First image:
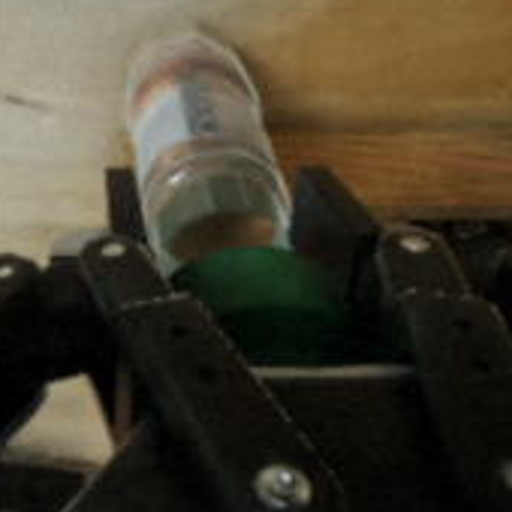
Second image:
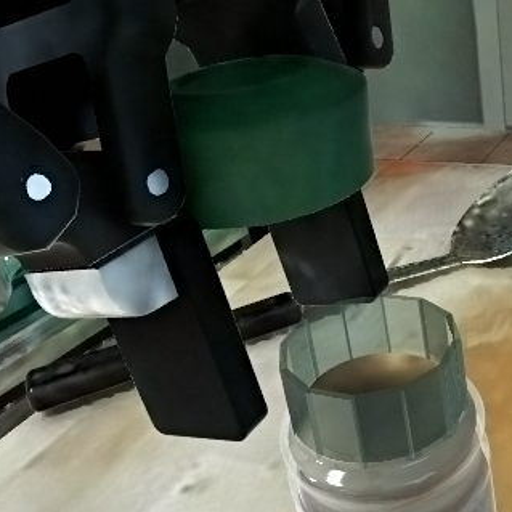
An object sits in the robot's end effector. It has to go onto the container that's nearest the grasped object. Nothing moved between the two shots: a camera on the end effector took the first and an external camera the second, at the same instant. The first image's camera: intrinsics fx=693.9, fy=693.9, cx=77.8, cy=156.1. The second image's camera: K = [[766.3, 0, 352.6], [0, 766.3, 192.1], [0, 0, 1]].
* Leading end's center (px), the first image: (241, 320)
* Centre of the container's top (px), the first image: (226, 261)
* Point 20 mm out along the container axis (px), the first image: (241, 319)
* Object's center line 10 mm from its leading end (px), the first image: (251, 359)
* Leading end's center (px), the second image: (263, 181)
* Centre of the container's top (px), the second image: (368, 341)
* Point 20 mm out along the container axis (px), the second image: (351, 246)
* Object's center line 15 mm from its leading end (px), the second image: (247, 99)
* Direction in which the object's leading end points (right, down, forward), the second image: [0.14, 0.92, 0.37]
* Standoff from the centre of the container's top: 33.5 mm
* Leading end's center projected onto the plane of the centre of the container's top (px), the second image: (297, 341)
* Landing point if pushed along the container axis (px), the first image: (216, 218)
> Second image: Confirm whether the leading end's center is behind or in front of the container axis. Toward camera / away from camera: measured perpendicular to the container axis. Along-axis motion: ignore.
Behind
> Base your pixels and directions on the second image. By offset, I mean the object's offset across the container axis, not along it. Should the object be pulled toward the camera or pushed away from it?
pulled
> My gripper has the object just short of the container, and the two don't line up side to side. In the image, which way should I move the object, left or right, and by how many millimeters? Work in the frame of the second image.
Right, 13.2 mm
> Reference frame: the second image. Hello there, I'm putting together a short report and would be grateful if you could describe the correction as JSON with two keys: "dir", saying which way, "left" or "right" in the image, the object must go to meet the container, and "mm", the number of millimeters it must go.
{"dir": "right", "mm": 13.2}
